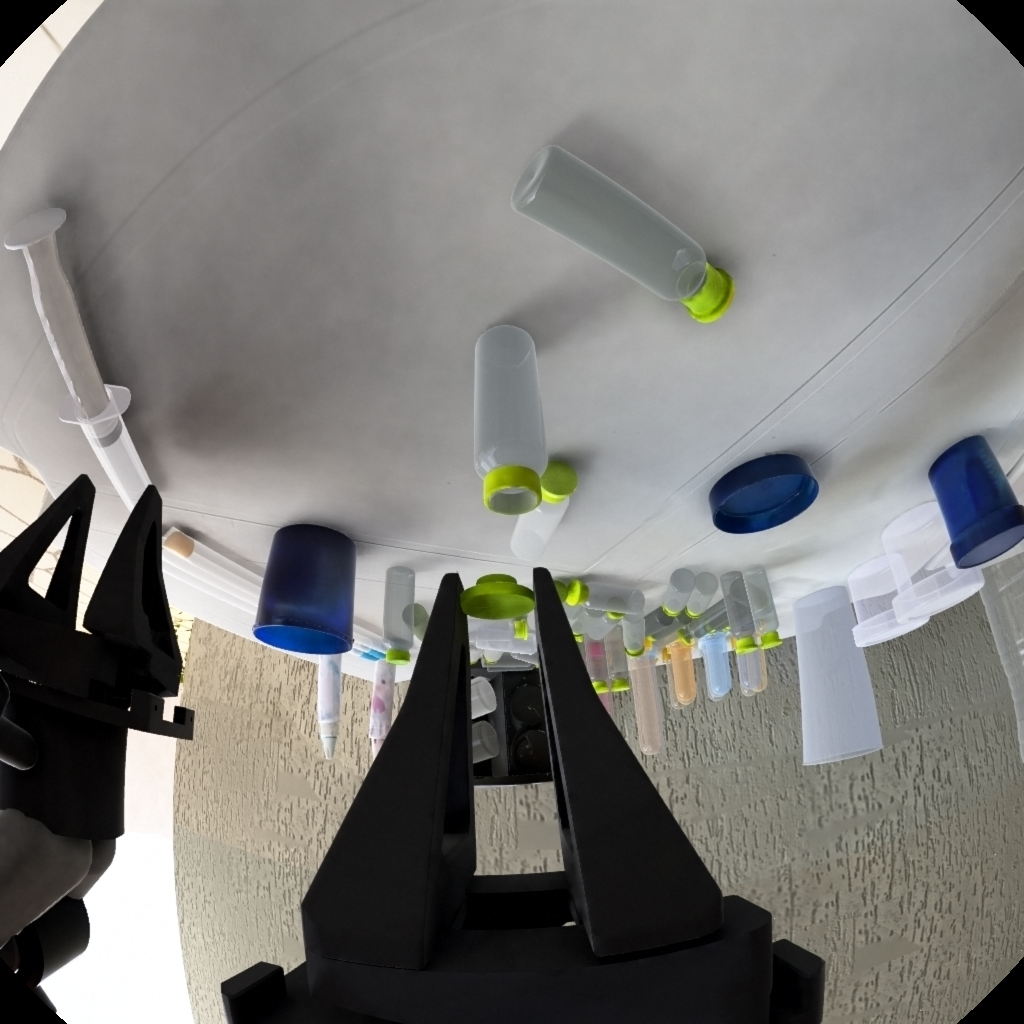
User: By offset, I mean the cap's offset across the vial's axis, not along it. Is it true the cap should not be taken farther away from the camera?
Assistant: Yes
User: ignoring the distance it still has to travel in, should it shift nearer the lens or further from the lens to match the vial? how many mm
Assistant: nearer the lens, 5 mm
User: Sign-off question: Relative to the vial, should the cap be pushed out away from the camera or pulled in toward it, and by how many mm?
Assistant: In toward the camera, 5 mm
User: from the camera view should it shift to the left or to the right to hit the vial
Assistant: to the right
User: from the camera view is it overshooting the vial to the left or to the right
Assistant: to the left
